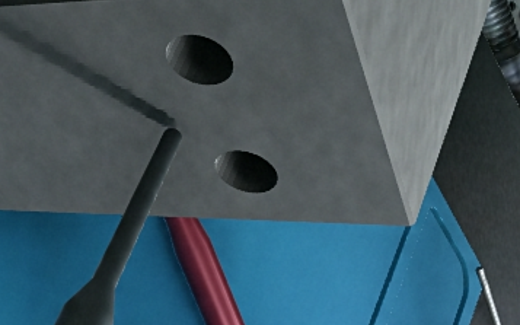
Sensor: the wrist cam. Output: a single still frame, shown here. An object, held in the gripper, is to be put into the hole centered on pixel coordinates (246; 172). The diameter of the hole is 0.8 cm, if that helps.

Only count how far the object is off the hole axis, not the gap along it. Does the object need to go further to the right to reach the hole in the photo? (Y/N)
Y

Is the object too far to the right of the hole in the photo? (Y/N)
N

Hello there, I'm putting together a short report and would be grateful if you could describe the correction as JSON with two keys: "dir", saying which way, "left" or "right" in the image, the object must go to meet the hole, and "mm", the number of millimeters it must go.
{"dir": "right", "mm": 10}

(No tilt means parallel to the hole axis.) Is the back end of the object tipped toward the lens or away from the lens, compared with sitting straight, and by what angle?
Toward the lens, 14°

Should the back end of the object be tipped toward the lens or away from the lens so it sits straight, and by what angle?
Away from the lens, 14°

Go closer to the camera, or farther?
Farther.

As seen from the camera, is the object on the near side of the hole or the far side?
near
